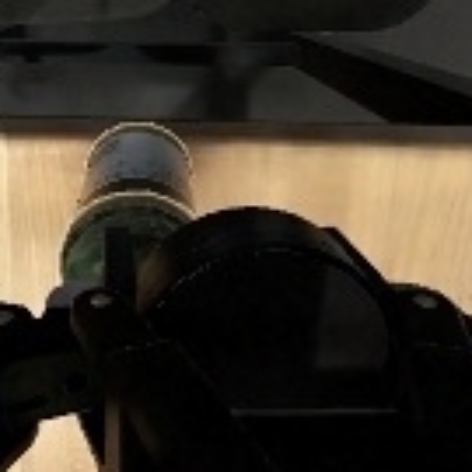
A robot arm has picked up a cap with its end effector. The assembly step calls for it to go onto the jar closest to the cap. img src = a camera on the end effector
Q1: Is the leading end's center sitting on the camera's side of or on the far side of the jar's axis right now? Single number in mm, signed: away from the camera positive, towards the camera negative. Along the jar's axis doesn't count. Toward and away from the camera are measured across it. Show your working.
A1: Leading end at (242, 311), jar at (133, 302)
Gap along the axis ≈ 29.1 mm
Pushed straight on, it lands at (225, 255)
Its miss has a component of 38.2 px towards the camera
Scale that way ≈ 3.3 px/mm
Offset = 38.2 / 3.3 = 11.6 mm
Final answer: -11.6

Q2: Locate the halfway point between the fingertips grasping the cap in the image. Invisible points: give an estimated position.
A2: (215, 254)

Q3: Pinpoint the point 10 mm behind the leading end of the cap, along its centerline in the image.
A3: (252, 336)

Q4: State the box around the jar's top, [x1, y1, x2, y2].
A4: [59, 234, 209, 365]

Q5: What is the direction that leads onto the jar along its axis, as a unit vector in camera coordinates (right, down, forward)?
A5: [0.08, -0.33, 0.94]

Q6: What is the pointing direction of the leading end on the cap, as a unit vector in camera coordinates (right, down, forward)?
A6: [0.03, -0.33, 0.94]

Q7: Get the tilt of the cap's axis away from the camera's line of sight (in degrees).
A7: 32

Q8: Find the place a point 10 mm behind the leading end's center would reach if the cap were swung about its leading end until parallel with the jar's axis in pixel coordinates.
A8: (249, 336)

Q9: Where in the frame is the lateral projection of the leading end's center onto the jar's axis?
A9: (131, 365)
